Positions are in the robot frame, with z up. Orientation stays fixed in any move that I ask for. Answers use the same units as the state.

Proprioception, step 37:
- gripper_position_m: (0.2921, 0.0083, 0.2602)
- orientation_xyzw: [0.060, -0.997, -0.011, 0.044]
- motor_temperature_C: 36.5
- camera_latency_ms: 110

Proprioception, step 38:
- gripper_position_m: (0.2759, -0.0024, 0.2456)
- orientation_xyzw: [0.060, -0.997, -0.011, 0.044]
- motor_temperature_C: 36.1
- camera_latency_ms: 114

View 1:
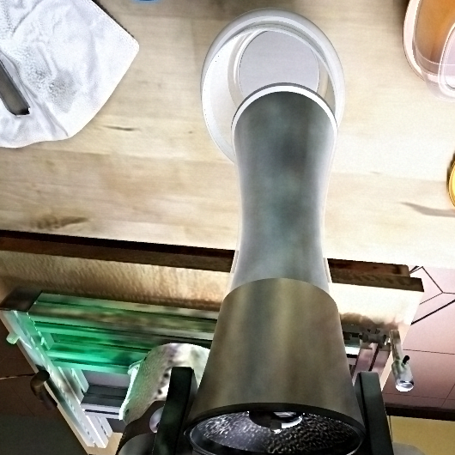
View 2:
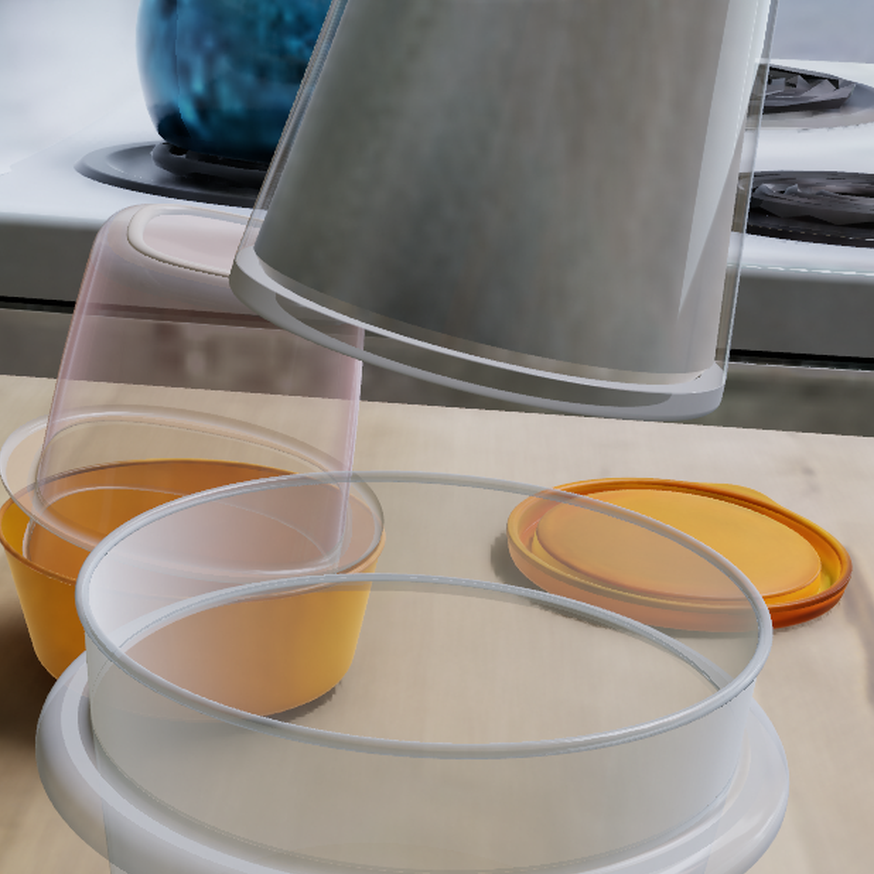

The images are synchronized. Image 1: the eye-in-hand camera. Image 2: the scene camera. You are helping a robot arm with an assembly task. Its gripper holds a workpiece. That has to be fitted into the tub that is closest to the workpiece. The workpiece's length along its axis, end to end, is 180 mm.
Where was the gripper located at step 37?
(0.2921, 0.0083, 0.2602)

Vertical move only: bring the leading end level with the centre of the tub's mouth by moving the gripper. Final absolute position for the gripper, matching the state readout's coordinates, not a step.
(0.2759, -0.0024, 0.2175)

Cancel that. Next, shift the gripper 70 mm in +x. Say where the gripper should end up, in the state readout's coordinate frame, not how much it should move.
(0.3459, -0.0024, 0.2456)
